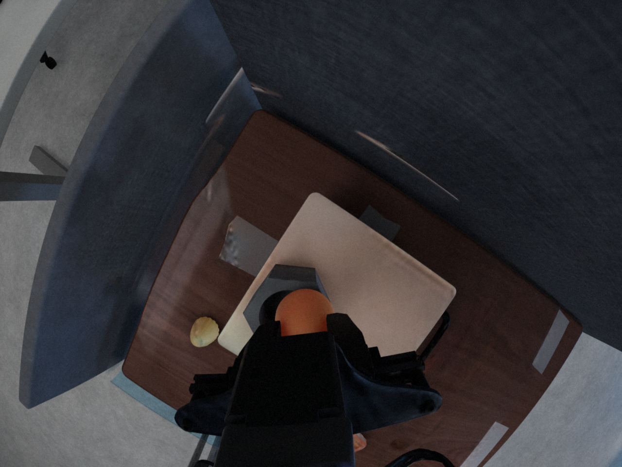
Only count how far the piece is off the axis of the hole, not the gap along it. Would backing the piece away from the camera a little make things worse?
No

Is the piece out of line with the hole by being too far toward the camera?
Yes

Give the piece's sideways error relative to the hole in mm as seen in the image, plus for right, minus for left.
+10.4 mm

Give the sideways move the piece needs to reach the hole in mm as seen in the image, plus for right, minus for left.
-10.4 mm

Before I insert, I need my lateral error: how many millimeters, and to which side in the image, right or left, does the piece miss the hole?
10.4 mm, right
